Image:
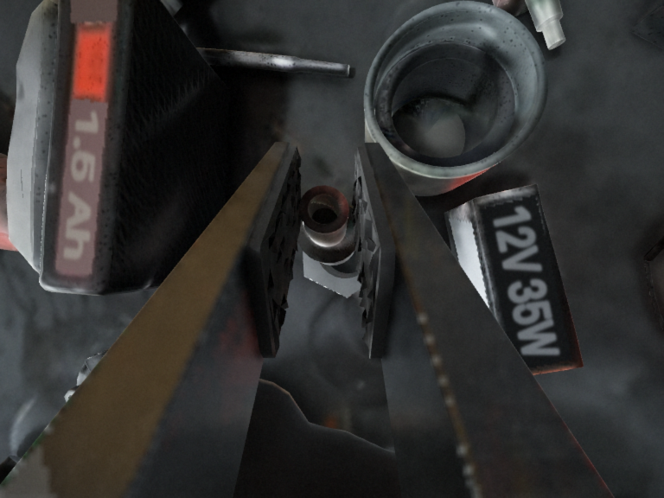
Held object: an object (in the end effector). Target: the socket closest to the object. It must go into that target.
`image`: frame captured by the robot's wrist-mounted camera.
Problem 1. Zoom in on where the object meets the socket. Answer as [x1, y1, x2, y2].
[270, 170, 390, 290]
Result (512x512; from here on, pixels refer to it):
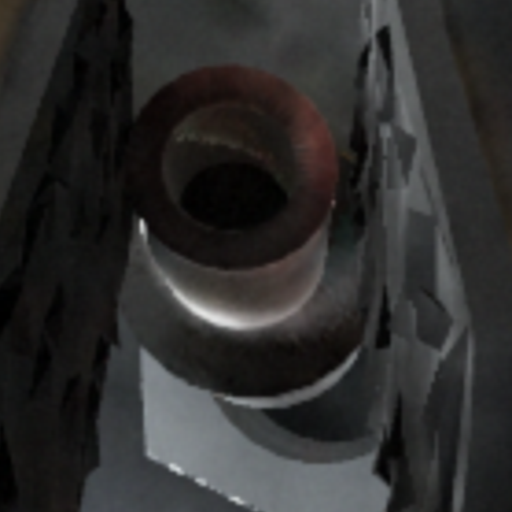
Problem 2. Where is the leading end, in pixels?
[266, 302]
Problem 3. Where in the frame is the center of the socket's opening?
[315, 341]
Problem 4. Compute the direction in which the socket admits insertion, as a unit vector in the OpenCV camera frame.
[0.09, 0.00, 1.00]
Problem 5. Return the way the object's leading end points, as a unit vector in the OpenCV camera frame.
[0.05, 0.14, 0.99]
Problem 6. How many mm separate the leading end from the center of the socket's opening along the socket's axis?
Unclear when looking along the axis: probably 0 to 14 mm. A look from the side would help.
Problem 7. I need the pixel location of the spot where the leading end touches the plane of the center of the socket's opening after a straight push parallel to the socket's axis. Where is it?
[273, 304]
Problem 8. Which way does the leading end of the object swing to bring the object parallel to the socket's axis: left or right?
right
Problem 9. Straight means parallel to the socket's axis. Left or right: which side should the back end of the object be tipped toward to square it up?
Left
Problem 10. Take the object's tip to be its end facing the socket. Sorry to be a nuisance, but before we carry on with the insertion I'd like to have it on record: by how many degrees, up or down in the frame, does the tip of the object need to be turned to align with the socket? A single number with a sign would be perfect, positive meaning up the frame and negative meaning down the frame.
+8°
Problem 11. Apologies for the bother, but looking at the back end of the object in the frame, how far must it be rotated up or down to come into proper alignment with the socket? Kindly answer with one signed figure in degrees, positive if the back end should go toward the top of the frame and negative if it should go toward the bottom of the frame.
-8°
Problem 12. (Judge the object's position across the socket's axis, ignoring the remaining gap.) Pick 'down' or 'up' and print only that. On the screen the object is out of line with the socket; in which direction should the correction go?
down
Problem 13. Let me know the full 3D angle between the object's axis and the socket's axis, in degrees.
8°
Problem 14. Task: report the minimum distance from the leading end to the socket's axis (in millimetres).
5 mm
